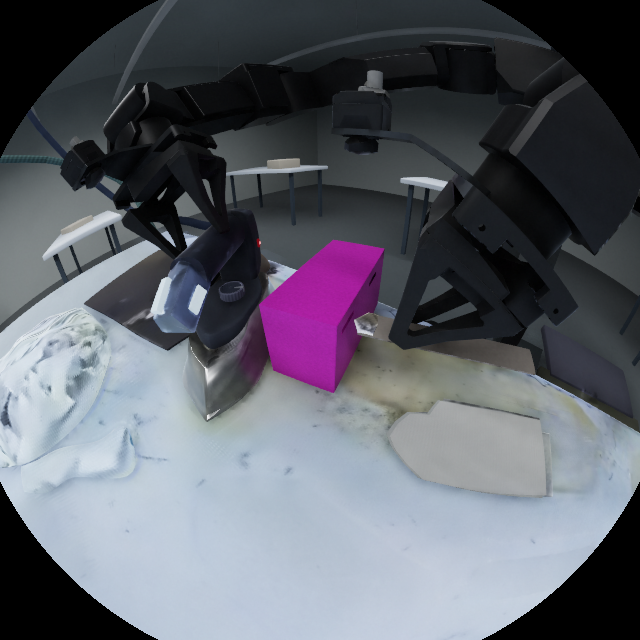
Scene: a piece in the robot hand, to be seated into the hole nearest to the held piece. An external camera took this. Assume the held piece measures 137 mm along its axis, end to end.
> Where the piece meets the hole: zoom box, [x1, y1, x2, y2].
[310, 240, 480, 410]
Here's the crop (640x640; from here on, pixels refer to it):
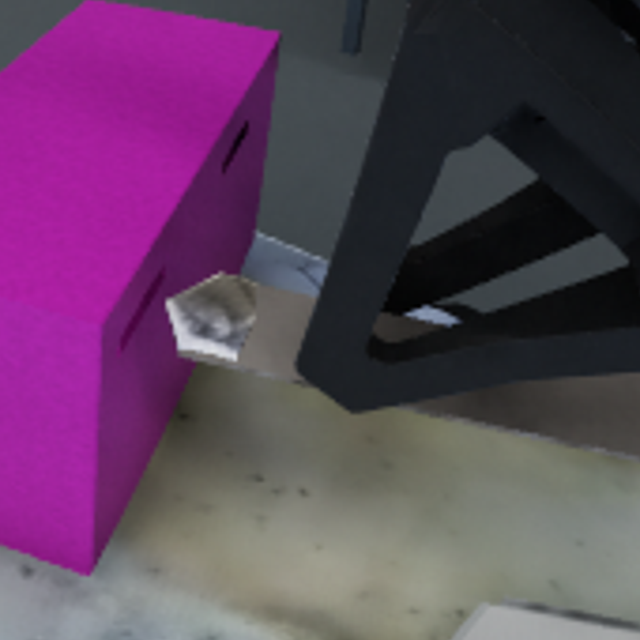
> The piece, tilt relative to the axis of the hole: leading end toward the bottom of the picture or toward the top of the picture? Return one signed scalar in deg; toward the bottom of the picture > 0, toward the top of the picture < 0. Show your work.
Leading end at [165, 304]
50 mm back along its center line: [421, 362]
If it were straight, that would be at [418, 373]
The difference has a component of 11.8 px toward the top of the picture
At about 5.47 px/mm, that's 11.8 / 5.47 = 2.2 mm
Its tail end leans asin(2.2 / 50) = 3° that way, so its leading end points toward the bottom of the picture
Answer: 3
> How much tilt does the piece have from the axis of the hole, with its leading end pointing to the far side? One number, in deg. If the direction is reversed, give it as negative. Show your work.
If it were straight, the piece would be seen about 78° from end-on
It's seen about 76° from end-on
Its tail end leans 78 - 76 = 2° to the near side, so its leading end points to the far side
Answer: 2
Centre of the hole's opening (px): [142, 307]
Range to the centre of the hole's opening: 18.6 cm
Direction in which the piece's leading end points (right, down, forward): [-0.90, -0.21, 0.38]
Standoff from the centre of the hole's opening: 5.6 mm
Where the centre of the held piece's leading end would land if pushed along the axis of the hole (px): [138, 297]
